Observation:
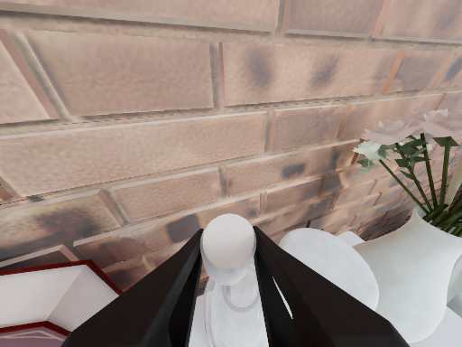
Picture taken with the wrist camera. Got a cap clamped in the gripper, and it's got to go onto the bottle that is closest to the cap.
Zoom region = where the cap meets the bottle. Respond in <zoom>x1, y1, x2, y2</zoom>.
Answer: <zoom>180, 210, 300, 330</zoom>
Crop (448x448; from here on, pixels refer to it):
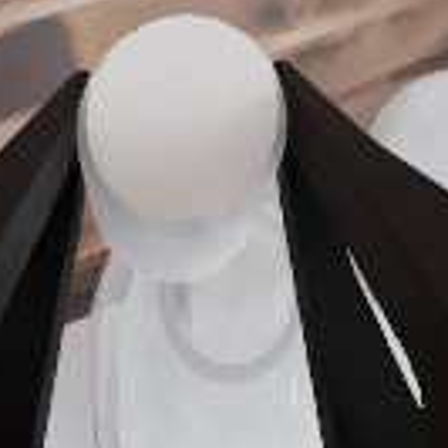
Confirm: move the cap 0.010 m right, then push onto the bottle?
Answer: Not yet. Swing the cap's back end 4 deg left and 11 deg to the far side, pivoting on its leading end. Then make that move, and push it straight on.
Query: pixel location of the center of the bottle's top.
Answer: (229, 225)
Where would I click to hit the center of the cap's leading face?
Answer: (179, 167)
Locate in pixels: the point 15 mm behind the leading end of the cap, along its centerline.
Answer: (181, 138)
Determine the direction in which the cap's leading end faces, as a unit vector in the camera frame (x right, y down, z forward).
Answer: [-0.03, 0.74, 0.67]
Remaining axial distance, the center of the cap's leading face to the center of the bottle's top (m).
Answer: 0.024 m
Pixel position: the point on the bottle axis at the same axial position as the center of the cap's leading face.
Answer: (229, 166)
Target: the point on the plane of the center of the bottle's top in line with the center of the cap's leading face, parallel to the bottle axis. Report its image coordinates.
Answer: (185, 225)
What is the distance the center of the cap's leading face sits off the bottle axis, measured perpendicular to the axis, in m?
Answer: 0.010 m
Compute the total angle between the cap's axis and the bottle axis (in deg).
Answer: 12 deg
